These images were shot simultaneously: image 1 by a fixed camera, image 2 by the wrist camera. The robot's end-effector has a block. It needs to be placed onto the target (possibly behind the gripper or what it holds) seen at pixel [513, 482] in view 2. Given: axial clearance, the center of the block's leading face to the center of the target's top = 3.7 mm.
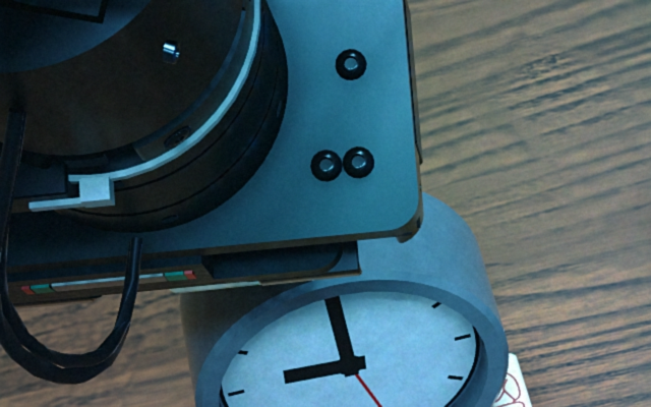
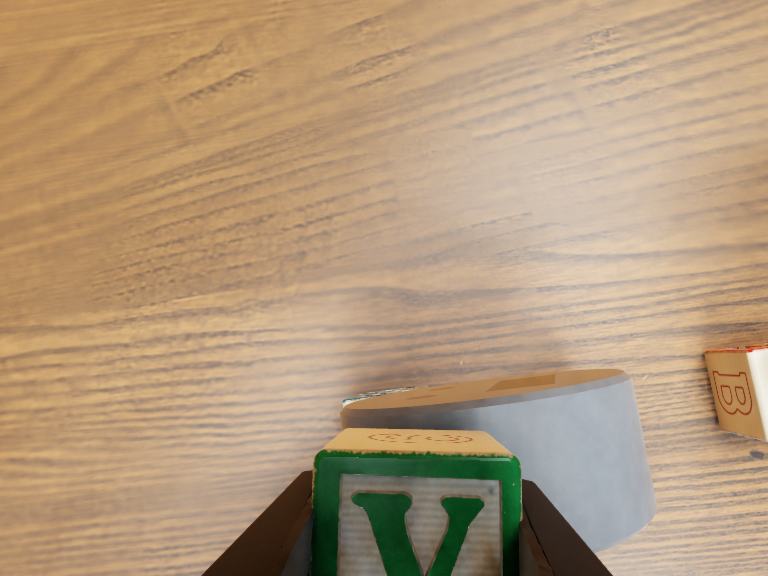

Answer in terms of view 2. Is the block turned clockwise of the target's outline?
Yes.
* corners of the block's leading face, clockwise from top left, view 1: [172, 204], [296, 191], [297, 282], [169, 296]
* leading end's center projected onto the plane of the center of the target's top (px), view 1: [236, 253]
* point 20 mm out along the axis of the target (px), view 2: [535, 510]
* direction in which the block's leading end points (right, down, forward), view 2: [0.05, 0.15, 0.99]
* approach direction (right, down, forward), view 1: [0.15, 0.69, 0.71]
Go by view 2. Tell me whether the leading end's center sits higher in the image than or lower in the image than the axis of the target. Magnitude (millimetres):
lower, 4.2 mm
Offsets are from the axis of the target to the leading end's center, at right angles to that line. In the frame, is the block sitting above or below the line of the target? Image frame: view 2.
Below
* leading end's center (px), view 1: [233, 242]
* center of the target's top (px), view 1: [319, 230]
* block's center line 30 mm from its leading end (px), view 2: [415, 563]
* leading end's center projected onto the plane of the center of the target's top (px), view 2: [414, 502]
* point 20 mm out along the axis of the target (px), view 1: [306, 170]
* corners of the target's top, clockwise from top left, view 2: [456, 405], [543, 393], [572, 562], [482, 573]
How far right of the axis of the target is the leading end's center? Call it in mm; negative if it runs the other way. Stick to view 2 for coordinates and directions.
-19.5
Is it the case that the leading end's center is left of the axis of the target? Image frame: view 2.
yes
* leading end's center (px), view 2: [414, 508]
